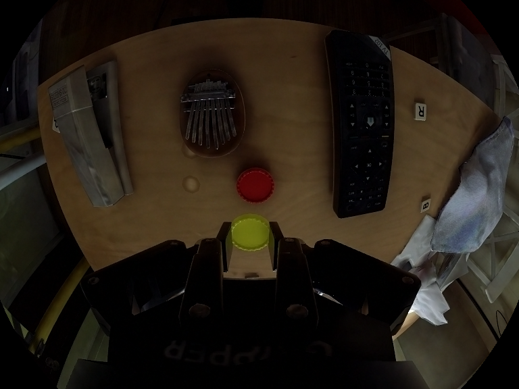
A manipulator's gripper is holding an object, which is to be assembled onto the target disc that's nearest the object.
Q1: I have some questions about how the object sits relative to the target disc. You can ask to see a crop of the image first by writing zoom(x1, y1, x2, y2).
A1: zoom(150, 140, 290, 280)
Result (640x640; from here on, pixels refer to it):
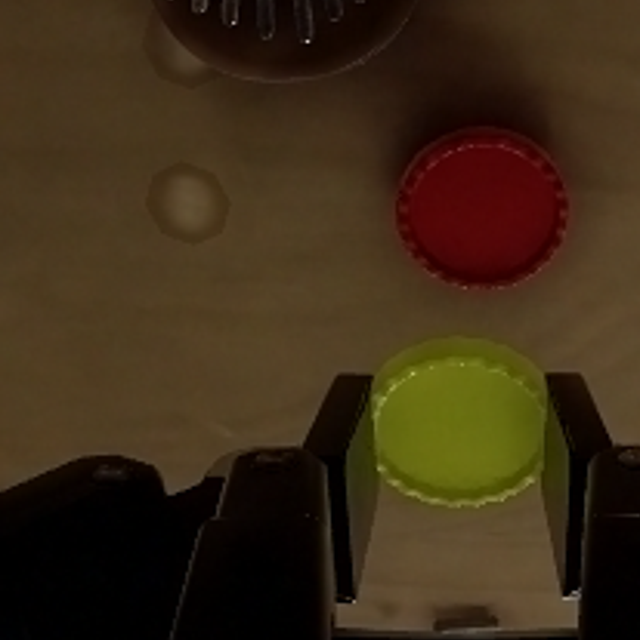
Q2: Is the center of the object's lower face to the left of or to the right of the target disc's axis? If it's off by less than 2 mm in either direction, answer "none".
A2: left
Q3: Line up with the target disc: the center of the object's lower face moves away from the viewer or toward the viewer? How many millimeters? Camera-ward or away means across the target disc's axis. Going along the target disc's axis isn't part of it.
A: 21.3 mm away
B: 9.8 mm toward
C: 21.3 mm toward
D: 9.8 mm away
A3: C
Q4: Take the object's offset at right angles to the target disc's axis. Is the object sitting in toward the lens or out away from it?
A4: out
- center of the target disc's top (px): [483, 216]
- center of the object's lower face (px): [459, 414]
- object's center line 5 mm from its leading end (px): [459, 433]
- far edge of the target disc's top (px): [484, 291]
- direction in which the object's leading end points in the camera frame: [-0.03, -0.46, 0.89]
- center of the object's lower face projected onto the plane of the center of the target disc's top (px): [460, 314]
